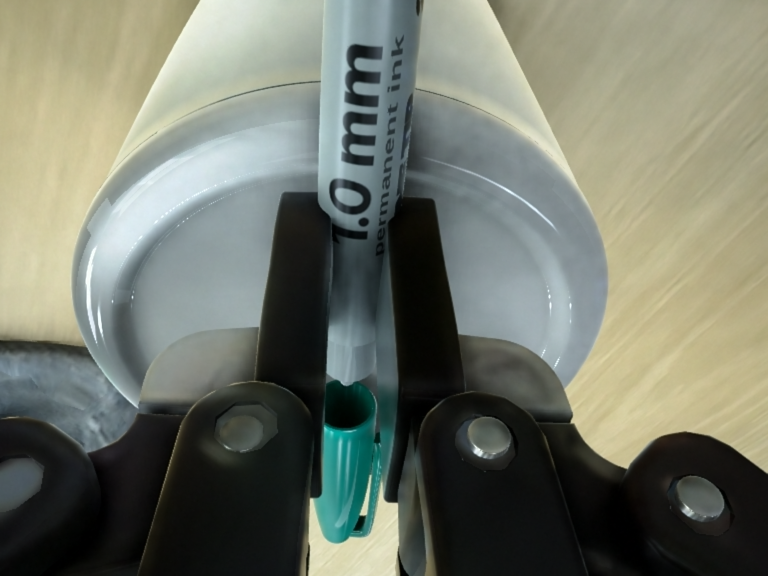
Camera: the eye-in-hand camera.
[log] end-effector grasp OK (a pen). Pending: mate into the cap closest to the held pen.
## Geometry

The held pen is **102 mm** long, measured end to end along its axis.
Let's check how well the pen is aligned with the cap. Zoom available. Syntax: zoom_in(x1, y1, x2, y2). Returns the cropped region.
zoom_in(250, 260, 470, 480)
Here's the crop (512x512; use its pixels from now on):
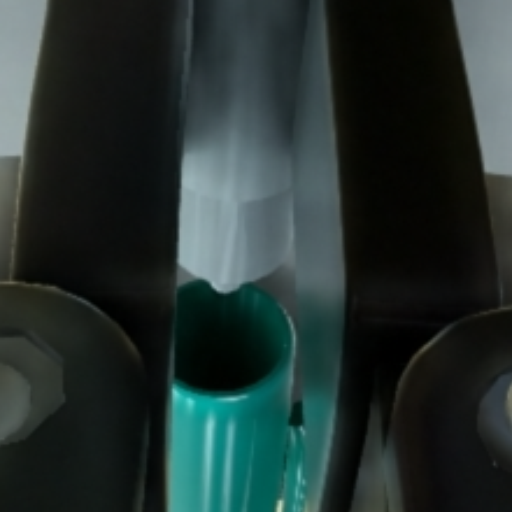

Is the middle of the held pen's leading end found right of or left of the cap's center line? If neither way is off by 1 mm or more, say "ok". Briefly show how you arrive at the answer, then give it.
Leading end at (225, 285), cap at (219, 335)
Gap along the axis ≈ 6.9 mm
Pushed straight in, it lands at (222, 338)
Its miss has a component of 4.0 px right
Scale that way ≈ 12.41 px/mm
Offset = 4.0 / 12.41 = 0.3 mm
Answer: ok

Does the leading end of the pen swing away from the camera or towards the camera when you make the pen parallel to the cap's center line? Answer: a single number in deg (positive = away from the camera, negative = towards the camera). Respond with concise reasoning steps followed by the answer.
If it were straight, the pen would be seen about 38° from end-on
It's seen about 36° from end-on
Its rear end leans 38 - 36 = 2° towards the camera, so its leading end points away from the camera
Answer: -2

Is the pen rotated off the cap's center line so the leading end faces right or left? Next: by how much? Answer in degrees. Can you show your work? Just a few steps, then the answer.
Leading end at (225, 285)
20 mm back along its center line: (237, 112)
If it were straight, that would be at (235, 104)
The difference has a component of 2.4 px right
At about 14.55 px/mm, that's 2.4 / 14.55 = 0.2 mm
Its rear end leans asin(0.2 / 20) = 1° that way, so its leading end points left
Answer: 1° left

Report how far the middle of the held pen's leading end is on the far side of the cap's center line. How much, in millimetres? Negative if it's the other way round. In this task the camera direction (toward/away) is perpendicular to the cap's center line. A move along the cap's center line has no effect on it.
-0.3

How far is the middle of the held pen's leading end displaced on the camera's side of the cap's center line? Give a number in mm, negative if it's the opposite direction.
+0.3
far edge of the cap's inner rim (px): (221, 282)
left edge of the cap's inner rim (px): (151, 332)
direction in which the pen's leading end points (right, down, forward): [-0.08, 0.69, 0.72]
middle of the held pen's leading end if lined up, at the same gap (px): (221, 282)
